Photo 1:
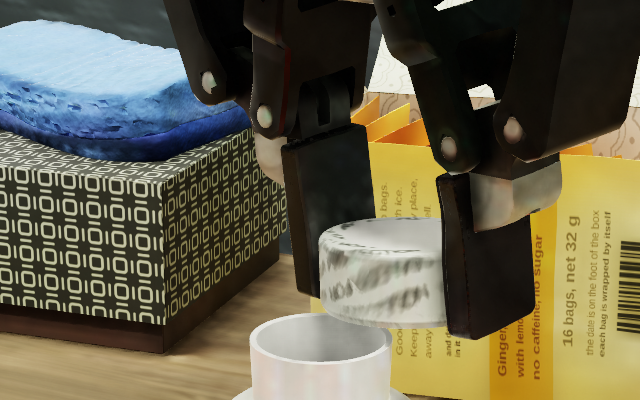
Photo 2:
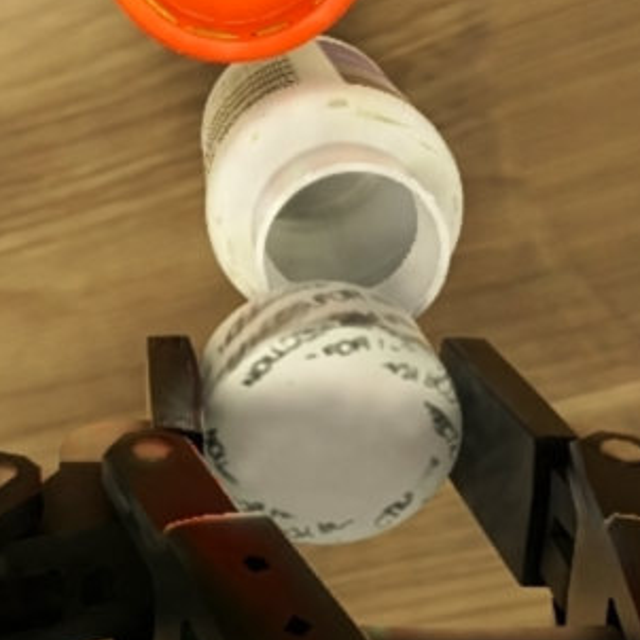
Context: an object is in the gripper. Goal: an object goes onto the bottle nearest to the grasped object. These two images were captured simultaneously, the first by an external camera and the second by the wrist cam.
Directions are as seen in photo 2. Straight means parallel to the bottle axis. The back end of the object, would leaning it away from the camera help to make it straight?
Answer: No
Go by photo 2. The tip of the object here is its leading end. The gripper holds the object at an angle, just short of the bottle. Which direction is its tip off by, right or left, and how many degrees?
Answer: Left, 3 degrees
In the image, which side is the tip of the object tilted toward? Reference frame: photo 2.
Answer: Left
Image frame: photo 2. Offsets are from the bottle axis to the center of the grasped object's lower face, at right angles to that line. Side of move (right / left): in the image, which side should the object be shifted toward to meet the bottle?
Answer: Right
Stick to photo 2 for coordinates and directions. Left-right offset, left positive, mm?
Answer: 12.2 mm
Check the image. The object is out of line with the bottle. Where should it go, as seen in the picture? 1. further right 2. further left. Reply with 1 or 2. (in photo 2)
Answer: 1
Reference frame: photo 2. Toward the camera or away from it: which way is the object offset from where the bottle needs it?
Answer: Away
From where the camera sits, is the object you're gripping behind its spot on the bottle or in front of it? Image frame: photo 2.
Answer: Behind
